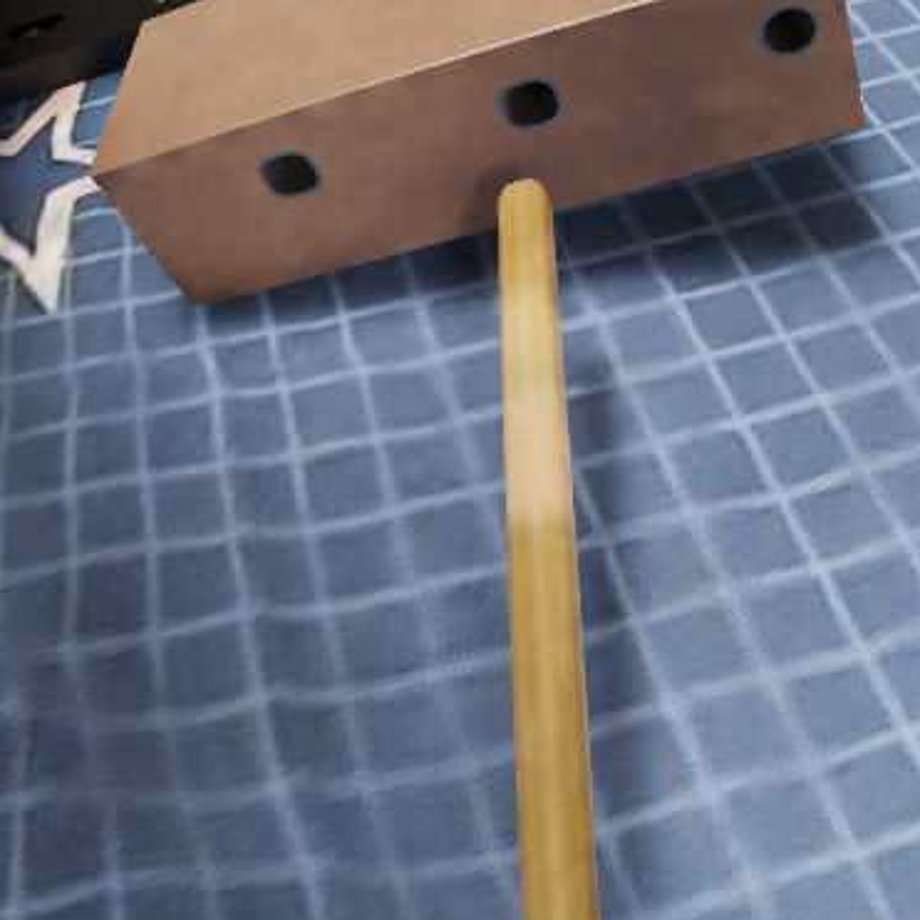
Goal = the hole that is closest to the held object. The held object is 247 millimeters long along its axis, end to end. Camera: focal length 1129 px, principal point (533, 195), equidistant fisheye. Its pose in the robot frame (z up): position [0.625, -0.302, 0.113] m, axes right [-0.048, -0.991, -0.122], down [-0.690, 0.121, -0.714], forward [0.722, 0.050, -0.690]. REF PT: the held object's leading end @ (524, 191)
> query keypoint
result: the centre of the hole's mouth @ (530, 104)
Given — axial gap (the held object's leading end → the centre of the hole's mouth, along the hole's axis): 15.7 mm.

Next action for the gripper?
Shift the held object 2 mm right and 3 mm toward the camera. Then guide it straight in.
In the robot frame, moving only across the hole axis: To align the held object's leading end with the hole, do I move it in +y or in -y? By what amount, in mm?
-y, 2 mm
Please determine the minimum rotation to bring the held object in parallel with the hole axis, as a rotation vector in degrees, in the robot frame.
[0, -1, 0]
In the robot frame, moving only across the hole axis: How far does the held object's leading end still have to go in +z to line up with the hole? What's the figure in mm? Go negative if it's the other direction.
3
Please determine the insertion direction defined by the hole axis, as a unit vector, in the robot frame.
[1.00, 0.00, 0.00]
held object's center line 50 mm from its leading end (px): (539, 496)
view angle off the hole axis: 39 deg
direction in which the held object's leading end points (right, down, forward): [-0.04, -0.68, 0.73]
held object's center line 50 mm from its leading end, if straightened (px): (543, 500)
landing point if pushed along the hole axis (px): (519, 119)
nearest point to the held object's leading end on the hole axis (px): (535, 175)
